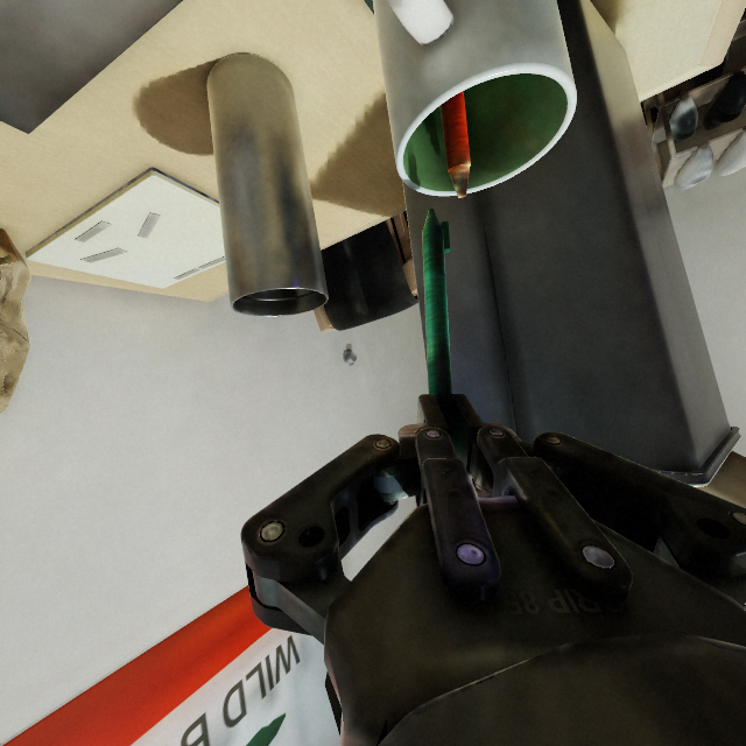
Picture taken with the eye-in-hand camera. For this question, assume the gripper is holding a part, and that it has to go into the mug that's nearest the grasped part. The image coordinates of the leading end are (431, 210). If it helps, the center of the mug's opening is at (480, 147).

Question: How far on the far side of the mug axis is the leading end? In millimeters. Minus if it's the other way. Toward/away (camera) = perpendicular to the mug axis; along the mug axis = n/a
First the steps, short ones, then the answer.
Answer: Leading end at (431, 210), mug at (480, 147)
Gap along the axis ≈ 14.7 mm
Pushed straight in, it lands at (427, 185)
Its miss has a component of 19.2 px further from the camera
Scale that way ≈ 1.08 px/mm
Offset = 19.2 / 1.08 = 17.8 mm
Final answer: 17.8
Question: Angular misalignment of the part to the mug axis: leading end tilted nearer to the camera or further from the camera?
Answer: further
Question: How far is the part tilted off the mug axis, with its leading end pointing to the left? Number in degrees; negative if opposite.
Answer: -5
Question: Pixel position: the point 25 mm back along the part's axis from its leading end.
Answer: (433, 248)
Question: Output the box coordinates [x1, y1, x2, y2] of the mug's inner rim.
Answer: [402, 74, 569, 194]
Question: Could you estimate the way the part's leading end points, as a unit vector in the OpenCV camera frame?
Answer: [0.00, -0.97, 0.25]
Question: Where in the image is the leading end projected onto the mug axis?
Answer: (485, 175)
